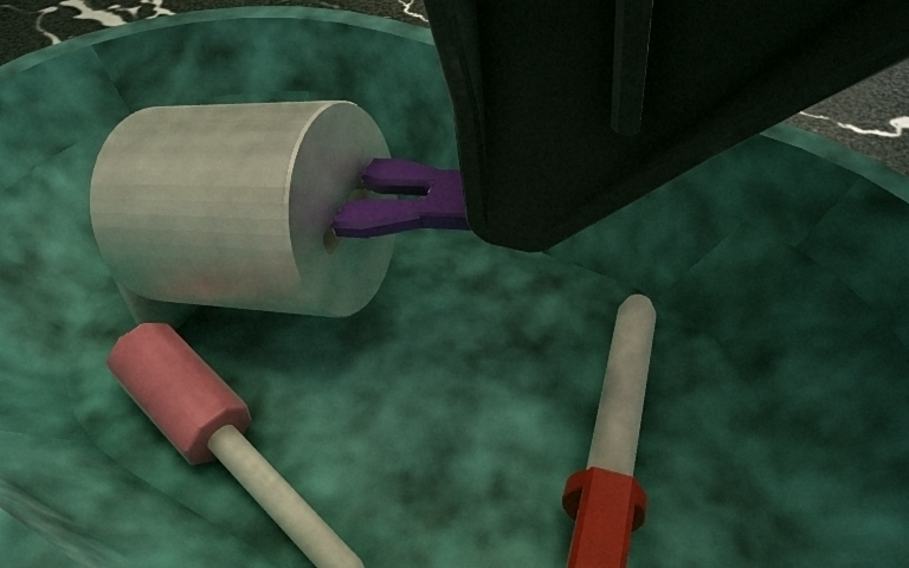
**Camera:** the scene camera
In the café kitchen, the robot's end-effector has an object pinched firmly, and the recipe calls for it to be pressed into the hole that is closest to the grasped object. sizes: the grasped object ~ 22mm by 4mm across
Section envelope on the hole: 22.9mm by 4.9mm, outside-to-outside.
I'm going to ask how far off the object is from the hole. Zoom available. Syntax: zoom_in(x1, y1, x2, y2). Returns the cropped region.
zoom_in(280, 90, 490, 300)
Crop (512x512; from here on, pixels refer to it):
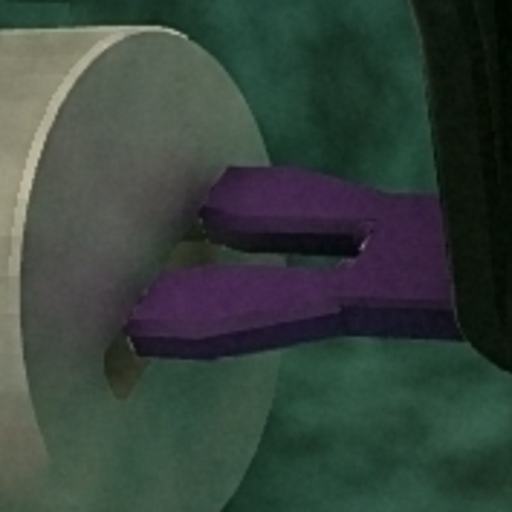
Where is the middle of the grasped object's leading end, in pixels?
x=178, y=258
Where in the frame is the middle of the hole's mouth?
x=170, y=293
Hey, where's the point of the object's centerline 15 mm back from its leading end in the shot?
x=348, y=262
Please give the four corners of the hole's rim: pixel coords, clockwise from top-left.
x=217, y=188, x=233, y=235, x=120, y=409, x=99, y=360
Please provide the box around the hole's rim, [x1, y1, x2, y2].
[99, 188, 233, 409]
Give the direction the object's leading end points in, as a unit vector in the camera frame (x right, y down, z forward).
[-0.93, -0.07, 0.35]
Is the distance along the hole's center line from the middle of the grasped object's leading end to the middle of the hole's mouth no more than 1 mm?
Yes
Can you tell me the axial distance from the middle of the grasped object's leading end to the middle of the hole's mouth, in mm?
1
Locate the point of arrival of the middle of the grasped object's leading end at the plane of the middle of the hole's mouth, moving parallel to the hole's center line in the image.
x=172, y=257
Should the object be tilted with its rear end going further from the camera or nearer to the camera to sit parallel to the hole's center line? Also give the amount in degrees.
1° nearer
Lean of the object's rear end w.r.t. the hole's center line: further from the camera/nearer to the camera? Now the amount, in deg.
1° further
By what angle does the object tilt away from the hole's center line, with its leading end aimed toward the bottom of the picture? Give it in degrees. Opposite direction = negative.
0
